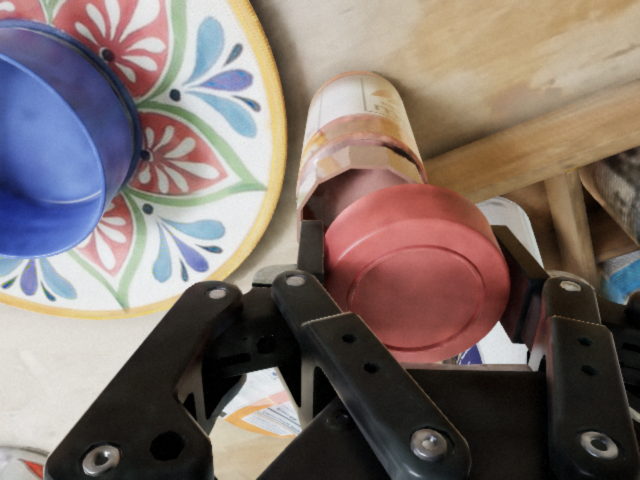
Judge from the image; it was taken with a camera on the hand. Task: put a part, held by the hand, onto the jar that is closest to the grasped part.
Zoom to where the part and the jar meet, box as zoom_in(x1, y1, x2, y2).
zoom_in(200, 90, 530, 420)
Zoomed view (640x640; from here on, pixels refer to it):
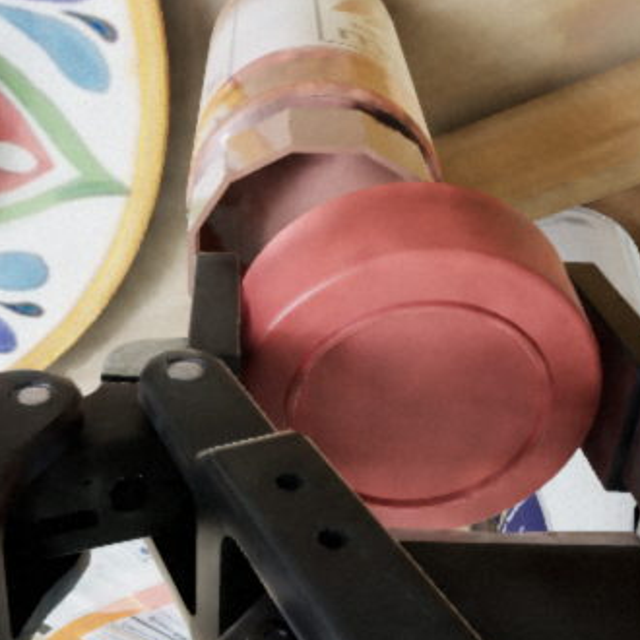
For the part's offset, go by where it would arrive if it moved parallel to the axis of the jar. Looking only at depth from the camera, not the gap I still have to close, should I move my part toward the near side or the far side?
Toward the near side.
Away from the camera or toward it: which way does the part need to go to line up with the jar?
toward
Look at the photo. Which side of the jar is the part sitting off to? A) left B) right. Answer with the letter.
B
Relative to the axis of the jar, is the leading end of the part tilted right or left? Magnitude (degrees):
1° left
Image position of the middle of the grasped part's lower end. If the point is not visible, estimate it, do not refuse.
(398, 333)
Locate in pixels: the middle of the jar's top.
(319, 267)
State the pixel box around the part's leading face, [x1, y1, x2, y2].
[230, 181, 571, 459]
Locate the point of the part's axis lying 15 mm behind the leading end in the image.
(413, 391)
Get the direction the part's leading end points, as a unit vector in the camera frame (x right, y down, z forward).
[0.00, -0.55, 0.84]
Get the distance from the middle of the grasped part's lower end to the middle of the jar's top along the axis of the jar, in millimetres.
20.1
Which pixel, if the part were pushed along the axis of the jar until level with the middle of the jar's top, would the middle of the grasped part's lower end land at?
(384, 270)
